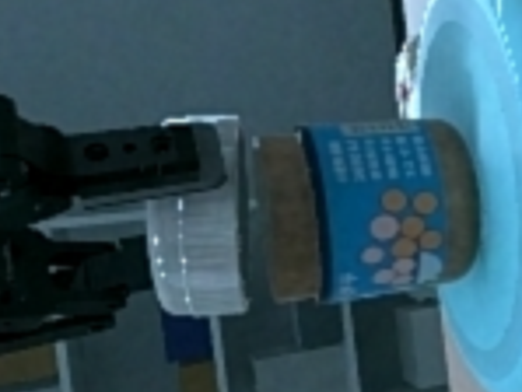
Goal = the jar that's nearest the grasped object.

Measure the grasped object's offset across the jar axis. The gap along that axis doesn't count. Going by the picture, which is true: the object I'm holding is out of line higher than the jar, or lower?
higher

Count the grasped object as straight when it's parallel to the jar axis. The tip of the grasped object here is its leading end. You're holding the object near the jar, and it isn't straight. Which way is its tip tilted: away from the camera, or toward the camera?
toward

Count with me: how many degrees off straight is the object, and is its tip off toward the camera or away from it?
6 degrees, toward the camera.

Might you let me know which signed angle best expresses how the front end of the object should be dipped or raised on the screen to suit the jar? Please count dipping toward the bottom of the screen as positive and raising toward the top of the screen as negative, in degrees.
-4°

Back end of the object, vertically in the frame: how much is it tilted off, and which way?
4°, up

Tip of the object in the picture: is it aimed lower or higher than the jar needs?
lower
